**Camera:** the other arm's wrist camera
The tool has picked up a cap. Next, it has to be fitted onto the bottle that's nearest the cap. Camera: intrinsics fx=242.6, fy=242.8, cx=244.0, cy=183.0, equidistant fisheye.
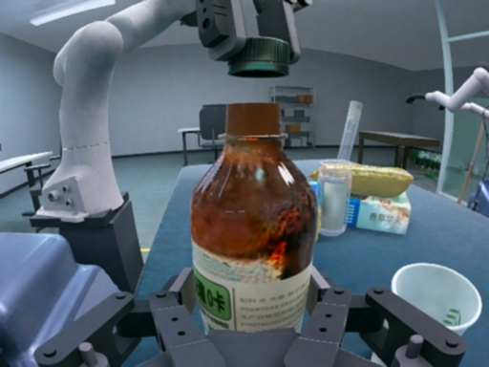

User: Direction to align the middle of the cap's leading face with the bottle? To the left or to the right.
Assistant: left
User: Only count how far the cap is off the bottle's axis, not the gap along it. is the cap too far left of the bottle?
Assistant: no
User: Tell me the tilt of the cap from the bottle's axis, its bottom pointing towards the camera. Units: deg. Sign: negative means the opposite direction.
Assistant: -2
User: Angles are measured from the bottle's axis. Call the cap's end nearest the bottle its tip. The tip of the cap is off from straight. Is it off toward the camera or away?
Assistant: away
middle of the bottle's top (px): (253, 104)
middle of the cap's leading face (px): (258, 74)
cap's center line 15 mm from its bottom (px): (258, 46)
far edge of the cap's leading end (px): (258, 78)
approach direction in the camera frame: [0.02, 0.96, 0.27]
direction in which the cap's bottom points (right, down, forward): [0.00, 0.95, 0.30]
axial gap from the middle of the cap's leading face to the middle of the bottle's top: 15.8 mm
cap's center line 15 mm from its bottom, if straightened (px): (257, 46)
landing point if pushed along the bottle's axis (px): (258, 105)
